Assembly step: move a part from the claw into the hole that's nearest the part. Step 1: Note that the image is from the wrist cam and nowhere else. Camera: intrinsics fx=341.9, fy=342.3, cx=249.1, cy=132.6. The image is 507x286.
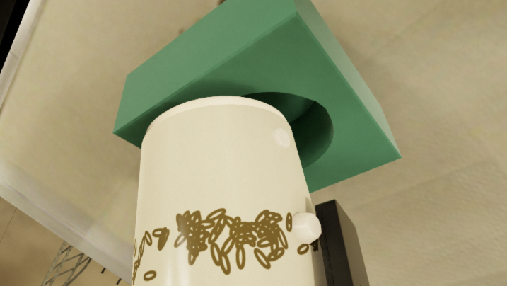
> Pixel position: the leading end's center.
(217, 134)
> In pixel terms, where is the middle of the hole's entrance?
(264, 142)
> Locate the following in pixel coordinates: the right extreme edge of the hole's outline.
(334, 138)
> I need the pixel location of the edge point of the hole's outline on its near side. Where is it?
(265, 90)
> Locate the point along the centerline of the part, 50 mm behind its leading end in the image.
(230, 256)
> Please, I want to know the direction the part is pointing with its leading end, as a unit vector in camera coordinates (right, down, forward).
[-0.13, -0.86, 0.49]
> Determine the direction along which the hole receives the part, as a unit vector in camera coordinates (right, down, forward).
[-0.06, -0.77, 0.63]
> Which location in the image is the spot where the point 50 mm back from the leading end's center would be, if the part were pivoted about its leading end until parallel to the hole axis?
(218, 251)
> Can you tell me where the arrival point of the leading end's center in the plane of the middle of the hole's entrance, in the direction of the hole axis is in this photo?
(217, 123)
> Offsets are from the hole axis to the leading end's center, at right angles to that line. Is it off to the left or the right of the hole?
left
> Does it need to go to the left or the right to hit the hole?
right
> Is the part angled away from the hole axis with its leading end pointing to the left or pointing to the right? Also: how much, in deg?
left, 4 deg
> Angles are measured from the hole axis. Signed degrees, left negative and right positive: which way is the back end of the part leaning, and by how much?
+4°
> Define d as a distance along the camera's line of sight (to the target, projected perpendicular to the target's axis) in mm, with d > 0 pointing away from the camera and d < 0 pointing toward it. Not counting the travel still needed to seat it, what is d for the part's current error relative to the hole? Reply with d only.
-15
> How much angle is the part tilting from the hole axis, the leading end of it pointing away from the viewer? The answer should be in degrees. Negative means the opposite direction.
-10
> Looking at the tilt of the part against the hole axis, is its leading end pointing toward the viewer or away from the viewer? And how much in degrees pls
toward, 10 deg
